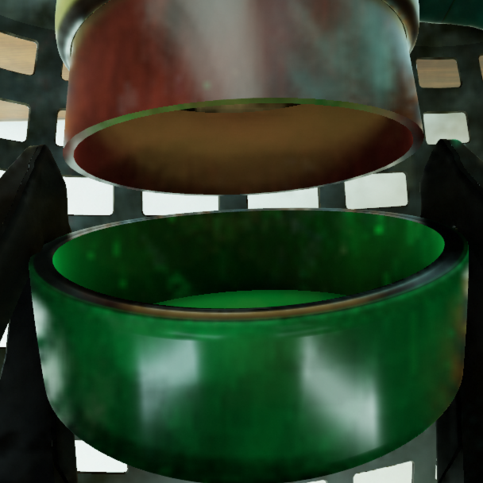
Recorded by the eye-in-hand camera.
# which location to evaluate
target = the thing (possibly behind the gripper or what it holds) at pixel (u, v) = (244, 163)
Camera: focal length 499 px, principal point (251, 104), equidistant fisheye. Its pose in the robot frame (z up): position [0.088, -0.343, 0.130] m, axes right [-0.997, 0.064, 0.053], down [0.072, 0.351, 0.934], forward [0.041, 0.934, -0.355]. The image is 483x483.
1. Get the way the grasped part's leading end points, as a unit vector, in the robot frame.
[-0.03, -0.31, -0.95]

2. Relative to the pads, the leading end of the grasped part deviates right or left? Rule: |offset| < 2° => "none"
none

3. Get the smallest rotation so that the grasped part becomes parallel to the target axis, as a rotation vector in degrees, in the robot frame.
[18, -2, 0]

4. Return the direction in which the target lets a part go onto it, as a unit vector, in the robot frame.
[0.00, 0.00, -1.00]

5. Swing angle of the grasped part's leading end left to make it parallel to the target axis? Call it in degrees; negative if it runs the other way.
0

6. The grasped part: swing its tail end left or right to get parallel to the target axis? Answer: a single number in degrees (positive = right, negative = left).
0

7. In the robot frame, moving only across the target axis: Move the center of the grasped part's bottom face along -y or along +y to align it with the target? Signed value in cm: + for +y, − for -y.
0.2

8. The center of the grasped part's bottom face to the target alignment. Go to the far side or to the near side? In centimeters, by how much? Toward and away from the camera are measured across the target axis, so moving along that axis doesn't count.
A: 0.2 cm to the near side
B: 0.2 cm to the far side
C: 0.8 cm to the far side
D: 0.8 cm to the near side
B

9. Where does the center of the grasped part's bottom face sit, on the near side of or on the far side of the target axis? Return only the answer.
Near side

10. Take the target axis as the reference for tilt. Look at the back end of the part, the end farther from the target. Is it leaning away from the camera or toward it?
Away

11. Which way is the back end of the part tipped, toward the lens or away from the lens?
Away from the lens

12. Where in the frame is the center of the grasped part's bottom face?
(248, 241)

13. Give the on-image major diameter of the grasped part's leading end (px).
441

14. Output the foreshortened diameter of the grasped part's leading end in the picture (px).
112

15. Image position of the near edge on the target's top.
(241, 97)

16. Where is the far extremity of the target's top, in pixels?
(245, 195)

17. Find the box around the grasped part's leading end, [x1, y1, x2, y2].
[28, 207, 469, 320]

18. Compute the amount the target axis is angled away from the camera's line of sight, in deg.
76

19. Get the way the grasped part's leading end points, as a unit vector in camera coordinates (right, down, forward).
[-0.04, -1.00, 0.05]

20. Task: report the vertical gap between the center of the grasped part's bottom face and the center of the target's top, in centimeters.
1.3

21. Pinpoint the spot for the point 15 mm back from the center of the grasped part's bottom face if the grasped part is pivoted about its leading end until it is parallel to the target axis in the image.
(253, 337)

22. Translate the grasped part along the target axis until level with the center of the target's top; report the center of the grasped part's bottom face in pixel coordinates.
(243, 160)
